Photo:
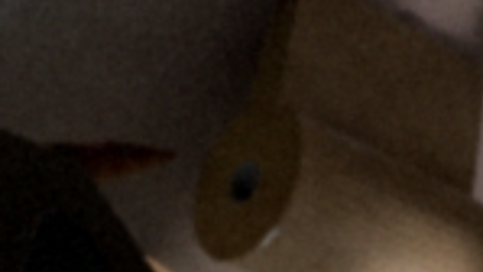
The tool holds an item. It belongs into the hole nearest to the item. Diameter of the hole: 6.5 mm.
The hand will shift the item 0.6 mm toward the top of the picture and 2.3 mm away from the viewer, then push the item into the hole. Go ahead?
No. That move goes the wrong way. Tilt the item's tail end 16.7 degrees toward the top of the picture and 25.3 degrees away from the viewer, pivoting on its leading end. Shift the item 0.6 mm toward the top of the picture and 2.3 mm toward the viewer. Then slide it straight in.
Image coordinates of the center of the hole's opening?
[244, 182]
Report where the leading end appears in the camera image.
[172, 155]
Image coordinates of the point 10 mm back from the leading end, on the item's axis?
[130, 158]
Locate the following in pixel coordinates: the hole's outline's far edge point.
[233, 177]
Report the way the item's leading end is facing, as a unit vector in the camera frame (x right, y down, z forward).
[0.67, -0.07, 0.74]
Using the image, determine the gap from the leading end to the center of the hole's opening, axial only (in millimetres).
12.2 mm
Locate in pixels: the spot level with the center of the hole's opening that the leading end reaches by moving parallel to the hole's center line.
[234, 182]
